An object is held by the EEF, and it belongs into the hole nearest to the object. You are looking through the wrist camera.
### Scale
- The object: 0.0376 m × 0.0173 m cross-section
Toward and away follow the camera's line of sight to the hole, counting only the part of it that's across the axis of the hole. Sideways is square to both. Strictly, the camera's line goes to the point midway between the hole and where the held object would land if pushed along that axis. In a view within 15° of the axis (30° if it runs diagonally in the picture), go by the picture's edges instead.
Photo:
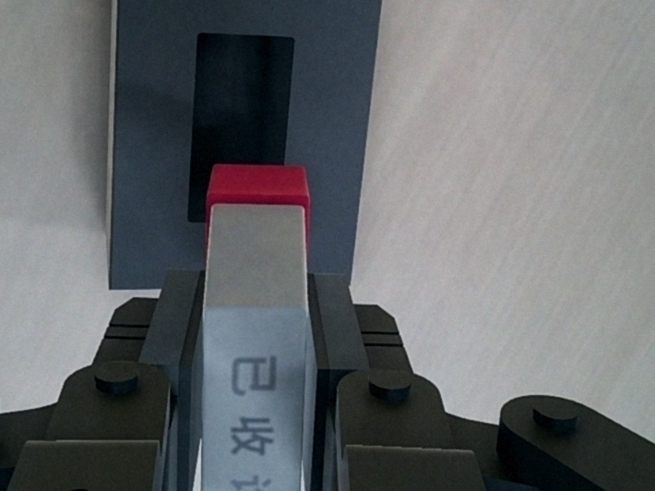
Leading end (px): [256, 258]
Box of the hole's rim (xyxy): [187, 32, 295, 222]
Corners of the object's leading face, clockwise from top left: [213, 163], [304, 165], [297, 349], [210, 348]
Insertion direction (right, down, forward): [-0.23, -0.31, 0.92]
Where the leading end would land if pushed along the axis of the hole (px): [243, 225]
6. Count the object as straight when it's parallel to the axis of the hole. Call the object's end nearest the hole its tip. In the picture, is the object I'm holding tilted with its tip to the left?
No
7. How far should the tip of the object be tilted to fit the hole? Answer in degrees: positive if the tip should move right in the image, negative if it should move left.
-7°
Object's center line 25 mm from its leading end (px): [255, 309]
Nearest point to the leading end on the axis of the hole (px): [253, 157]
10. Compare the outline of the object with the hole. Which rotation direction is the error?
Counterclockwise
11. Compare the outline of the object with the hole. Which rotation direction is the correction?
Clockwise
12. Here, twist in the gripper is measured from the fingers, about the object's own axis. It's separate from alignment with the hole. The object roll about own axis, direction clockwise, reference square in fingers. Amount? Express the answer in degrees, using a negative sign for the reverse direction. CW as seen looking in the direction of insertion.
-1
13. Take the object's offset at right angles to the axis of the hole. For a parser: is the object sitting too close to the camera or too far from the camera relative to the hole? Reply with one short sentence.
It is too far from the camera.
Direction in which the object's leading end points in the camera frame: [-0.05, -0.23, 0.97]
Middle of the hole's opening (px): [240, 131]
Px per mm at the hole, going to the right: 5.0
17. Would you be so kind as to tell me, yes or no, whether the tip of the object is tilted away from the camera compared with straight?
Yes
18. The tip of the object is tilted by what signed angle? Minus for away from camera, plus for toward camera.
-8°
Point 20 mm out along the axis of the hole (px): [256, 163]
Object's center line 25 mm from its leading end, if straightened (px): [281, 319]
